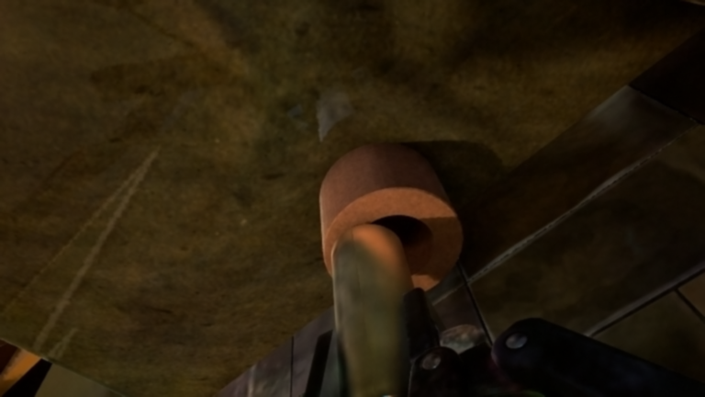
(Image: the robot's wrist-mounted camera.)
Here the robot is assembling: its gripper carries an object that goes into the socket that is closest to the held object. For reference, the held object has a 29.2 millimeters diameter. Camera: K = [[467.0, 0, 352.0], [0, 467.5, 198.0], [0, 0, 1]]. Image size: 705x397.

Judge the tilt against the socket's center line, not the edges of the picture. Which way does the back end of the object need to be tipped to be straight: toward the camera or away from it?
The back end needs to be tipped away from the camera.
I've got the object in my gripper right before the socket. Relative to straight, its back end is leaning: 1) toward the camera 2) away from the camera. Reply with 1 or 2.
1
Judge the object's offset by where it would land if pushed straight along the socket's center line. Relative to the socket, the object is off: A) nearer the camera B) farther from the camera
A
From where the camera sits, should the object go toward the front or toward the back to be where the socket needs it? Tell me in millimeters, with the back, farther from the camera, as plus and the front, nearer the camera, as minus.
+3 mm
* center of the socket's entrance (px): (394, 249)
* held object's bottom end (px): (367, 253)
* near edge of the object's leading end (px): (359, 223)
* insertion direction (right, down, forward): [-0.09, -0.52, 0.85]
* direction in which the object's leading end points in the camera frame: [-0.07, -0.50, 0.86]
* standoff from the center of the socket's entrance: 1 mm
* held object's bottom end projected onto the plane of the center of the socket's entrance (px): (366, 250)
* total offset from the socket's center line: 11 mm
